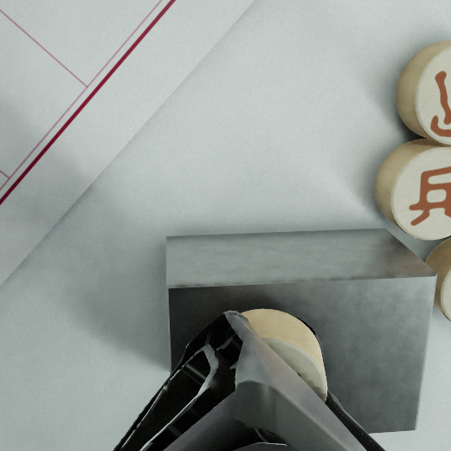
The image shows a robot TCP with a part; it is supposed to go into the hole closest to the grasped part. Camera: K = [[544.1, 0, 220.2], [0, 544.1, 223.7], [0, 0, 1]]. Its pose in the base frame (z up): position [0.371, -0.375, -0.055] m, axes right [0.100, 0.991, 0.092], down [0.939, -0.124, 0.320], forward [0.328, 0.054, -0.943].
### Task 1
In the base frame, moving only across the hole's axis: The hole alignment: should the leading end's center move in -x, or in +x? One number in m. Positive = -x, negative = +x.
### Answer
-0.0059
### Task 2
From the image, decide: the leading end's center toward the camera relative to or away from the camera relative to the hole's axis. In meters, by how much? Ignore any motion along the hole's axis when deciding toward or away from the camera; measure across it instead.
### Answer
0.0058 m toward
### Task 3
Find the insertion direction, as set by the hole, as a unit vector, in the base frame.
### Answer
[0.00, 0.00, -1.00]
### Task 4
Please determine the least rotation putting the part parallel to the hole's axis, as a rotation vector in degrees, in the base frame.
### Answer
[-9, 0, 0]
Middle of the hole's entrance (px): (263, 366)
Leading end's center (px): (264, 356)
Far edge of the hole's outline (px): (277, 415)
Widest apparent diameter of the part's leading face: 113 px
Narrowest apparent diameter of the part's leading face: 97 px
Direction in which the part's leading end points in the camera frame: [0.07, -0.33, 0.94]
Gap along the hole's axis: 0.0051 m
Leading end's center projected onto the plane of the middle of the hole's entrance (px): (260, 344)
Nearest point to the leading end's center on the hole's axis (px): (266, 379)
